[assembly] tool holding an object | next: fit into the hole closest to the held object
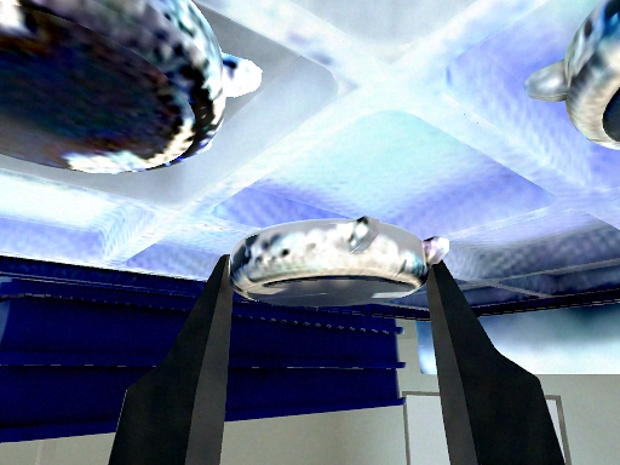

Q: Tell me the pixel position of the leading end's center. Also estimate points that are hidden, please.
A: (327, 242)
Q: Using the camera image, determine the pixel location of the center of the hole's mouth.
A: (377, 209)
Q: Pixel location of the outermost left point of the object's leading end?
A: (240, 247)
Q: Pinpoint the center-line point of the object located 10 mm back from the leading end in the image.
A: (328, 284)
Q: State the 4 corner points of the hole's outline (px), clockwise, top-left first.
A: (198, 215), (388, 102), (569, 202), (372, 255)
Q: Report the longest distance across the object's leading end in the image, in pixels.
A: 179
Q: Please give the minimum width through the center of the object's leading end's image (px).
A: 51
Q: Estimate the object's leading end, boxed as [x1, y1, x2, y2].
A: [237, 212, 416, 263]
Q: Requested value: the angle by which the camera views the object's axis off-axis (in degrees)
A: 73.5
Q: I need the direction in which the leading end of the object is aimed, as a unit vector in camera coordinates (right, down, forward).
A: [-0.02, -0.95, 0.31]
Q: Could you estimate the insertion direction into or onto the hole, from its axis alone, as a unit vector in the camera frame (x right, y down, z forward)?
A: [0.00, -0.95, 0.31]
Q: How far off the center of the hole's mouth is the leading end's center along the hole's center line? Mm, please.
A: 6.5 mm
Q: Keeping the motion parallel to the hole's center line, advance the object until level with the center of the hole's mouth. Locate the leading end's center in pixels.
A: (326, 217)
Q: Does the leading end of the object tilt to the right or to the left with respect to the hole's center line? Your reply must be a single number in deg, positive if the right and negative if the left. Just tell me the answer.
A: -1.1
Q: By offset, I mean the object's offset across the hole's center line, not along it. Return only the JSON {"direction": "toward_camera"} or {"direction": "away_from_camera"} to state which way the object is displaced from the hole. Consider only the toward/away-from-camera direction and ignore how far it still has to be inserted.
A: {"direction": "away_from_camera"}
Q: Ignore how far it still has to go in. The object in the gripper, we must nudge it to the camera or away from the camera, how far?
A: To the camera, 4.1 mm.
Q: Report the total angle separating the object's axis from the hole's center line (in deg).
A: 1.1
